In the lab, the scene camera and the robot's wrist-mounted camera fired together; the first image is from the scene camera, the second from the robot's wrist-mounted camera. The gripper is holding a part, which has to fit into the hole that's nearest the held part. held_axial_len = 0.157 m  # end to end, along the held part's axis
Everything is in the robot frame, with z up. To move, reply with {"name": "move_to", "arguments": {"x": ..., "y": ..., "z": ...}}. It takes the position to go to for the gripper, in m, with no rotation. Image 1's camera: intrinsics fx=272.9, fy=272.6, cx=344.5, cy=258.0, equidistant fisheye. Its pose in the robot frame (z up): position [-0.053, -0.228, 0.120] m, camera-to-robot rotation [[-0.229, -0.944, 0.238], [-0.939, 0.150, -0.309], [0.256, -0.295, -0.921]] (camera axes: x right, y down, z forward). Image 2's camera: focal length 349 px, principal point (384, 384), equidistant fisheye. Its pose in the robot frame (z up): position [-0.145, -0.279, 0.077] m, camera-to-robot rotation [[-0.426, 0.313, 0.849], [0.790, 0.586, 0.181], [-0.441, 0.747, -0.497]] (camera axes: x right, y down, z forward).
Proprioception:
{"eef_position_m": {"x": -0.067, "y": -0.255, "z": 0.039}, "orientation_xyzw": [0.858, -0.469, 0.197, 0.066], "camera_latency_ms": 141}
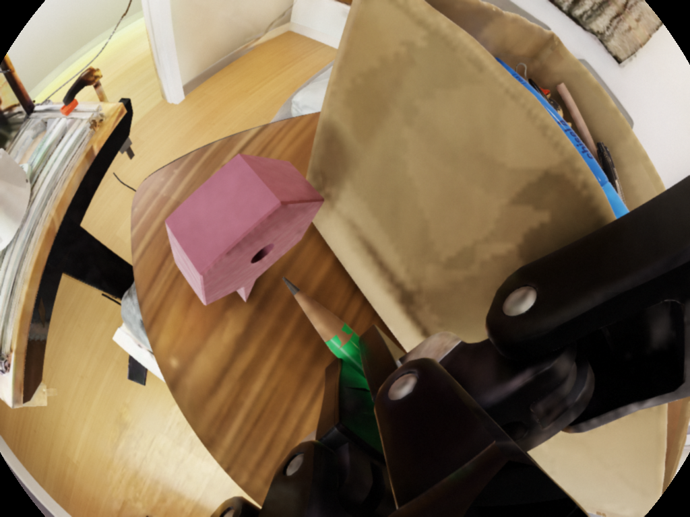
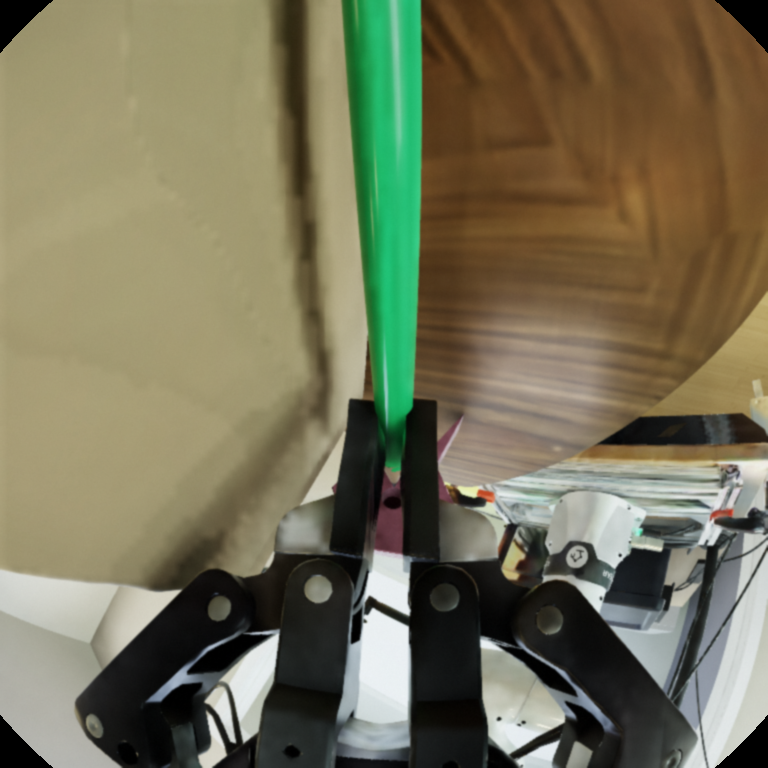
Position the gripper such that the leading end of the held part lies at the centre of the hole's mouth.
{"name": "move_to", "arguments": {"x": -0.060, "y": -0.250, "z": 0.041}}
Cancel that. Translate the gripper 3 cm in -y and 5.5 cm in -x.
{"name": "move_to", "arguments": {"x": -0.122, "y": -0.285, "z": 0.039}}
